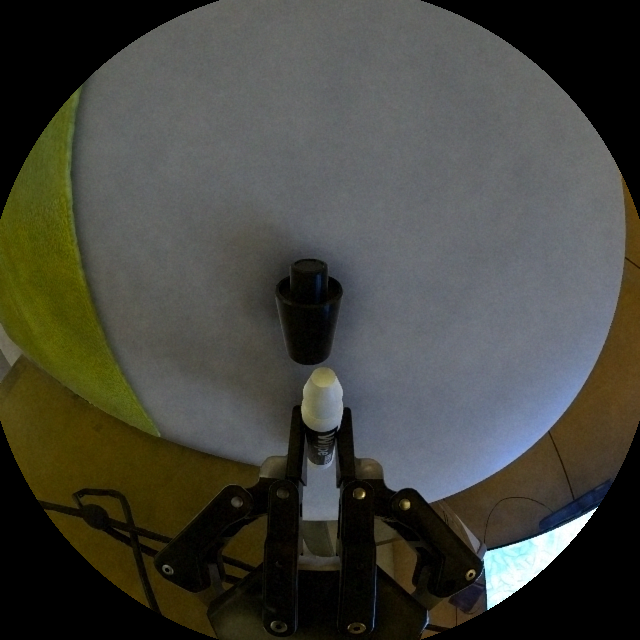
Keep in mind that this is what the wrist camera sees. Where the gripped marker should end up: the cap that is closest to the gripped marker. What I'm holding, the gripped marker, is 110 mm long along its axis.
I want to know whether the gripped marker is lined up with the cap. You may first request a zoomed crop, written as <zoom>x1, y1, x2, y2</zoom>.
<zoom>240, 300, 420, 480</zoom>
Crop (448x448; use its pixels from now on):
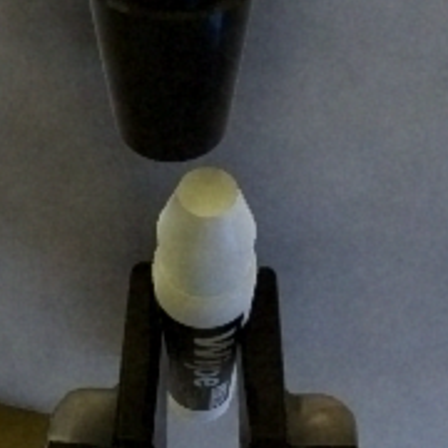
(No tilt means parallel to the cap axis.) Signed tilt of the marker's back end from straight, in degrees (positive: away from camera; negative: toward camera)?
+4°
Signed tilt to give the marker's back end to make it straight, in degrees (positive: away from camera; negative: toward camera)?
-4°
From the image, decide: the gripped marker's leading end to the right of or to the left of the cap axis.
right
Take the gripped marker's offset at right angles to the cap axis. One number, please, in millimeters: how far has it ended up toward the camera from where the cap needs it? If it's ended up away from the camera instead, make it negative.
+8.1 mm
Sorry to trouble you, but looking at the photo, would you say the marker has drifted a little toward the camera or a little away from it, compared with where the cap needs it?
toward
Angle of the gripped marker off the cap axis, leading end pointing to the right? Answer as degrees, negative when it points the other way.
-1
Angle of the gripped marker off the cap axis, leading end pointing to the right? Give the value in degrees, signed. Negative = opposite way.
-1
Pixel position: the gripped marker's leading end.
(207, 191)
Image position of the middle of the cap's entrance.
(171, 120)
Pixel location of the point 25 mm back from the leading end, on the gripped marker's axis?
(204, 273)
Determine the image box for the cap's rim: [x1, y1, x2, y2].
[117, 84, 225, 160]
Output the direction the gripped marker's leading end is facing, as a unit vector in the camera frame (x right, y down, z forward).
[0.01, -0.75, -0.67]
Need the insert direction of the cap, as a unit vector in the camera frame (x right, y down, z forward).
[0.03, -0.79, -0.61]
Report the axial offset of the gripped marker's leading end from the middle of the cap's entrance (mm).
5.0 mm
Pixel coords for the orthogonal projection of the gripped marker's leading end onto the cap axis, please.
(172, 145)
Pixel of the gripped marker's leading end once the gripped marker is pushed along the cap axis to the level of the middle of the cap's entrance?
(209, 166)
